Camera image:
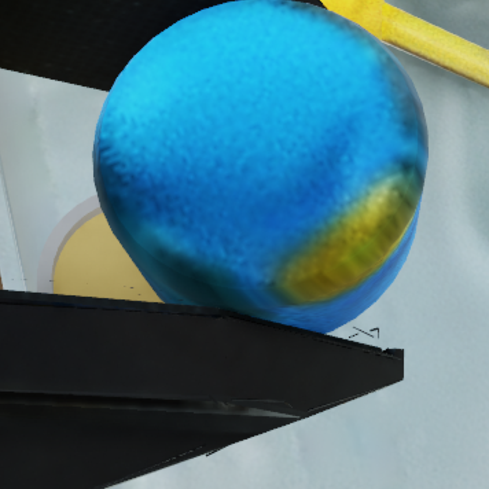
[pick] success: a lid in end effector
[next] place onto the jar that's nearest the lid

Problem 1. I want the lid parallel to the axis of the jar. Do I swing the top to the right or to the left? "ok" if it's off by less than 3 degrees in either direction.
right

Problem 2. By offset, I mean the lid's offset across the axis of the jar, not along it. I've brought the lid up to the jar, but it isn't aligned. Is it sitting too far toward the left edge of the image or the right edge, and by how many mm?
The right edge, 16.7 mm

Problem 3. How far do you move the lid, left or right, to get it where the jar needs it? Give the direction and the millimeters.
16.7 mm left

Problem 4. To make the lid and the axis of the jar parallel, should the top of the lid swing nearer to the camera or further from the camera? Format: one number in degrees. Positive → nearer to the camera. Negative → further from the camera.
-1

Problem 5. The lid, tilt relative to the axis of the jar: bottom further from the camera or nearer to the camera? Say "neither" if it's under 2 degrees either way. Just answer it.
neither

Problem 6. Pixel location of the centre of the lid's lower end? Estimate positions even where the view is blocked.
(273, 201)

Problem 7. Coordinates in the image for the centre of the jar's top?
(134, 273)

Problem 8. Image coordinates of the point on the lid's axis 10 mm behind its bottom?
(265, 167)

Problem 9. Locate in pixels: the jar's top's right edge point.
(229, 279)

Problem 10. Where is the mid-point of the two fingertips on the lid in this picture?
(384, 219)

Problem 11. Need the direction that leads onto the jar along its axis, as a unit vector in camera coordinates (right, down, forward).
[-0.14, 0.43, 0.89]

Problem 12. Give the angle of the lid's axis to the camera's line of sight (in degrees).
21

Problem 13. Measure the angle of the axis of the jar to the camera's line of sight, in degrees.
17

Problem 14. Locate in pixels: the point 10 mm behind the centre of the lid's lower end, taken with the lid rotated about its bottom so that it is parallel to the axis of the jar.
(282, 166)

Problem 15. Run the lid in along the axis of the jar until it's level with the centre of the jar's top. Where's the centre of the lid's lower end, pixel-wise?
(251, 282)
